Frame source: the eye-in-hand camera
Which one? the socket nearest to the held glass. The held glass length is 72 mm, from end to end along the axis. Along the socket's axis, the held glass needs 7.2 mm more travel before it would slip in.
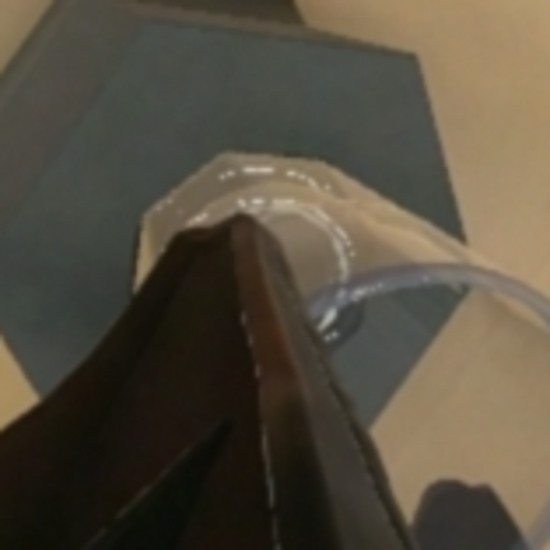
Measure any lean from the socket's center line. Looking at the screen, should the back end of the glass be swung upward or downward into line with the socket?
upward
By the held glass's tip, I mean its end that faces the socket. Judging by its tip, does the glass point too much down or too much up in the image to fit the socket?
up
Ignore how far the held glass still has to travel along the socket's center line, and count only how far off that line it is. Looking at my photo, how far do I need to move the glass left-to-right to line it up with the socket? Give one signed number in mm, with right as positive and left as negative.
+4 mm
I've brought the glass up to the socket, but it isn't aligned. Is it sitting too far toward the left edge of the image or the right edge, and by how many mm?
The left edge, 4 mm
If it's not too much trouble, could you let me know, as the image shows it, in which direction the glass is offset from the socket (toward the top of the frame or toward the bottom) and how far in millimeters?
Toward the top of the frame, 7 mm
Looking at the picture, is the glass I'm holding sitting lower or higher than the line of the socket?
higher
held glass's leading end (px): [251, 263]
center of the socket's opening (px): [258, 281]
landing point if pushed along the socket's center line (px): [238, 251]
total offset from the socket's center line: 9 mm
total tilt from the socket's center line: 8°
